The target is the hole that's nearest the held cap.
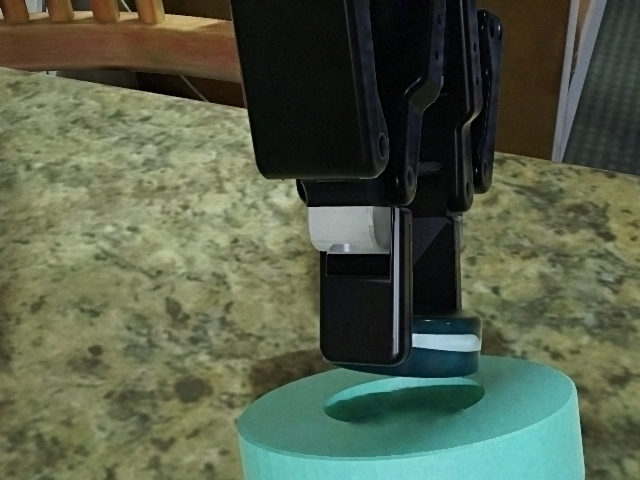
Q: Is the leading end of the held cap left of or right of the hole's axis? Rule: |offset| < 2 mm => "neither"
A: neither

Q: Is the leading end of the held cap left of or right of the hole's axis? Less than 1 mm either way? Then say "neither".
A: neither

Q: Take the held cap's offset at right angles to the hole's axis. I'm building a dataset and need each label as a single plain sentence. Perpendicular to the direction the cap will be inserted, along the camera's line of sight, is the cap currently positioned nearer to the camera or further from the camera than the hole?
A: It is positioned further from the camera.

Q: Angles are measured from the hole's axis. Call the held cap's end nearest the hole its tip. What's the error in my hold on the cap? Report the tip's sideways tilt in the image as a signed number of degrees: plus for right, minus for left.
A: -10.7°

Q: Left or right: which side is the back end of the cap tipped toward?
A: Right

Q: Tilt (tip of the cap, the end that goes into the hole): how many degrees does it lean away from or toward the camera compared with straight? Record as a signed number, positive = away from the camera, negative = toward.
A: -5.2°

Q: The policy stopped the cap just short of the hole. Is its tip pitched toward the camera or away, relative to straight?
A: Its tip is pitched toward the camera.
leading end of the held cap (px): (400,363)
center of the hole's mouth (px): (403,398)
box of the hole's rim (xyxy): [322, 375, 484, 424]
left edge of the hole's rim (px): (322,406)
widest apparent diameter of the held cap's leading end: 157 px
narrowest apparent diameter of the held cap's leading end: 24 px
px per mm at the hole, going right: 3.9
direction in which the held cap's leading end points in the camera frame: [-0.06, 1.00, 0.03]
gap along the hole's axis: 8.3 mm
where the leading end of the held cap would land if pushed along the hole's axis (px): (404,394)
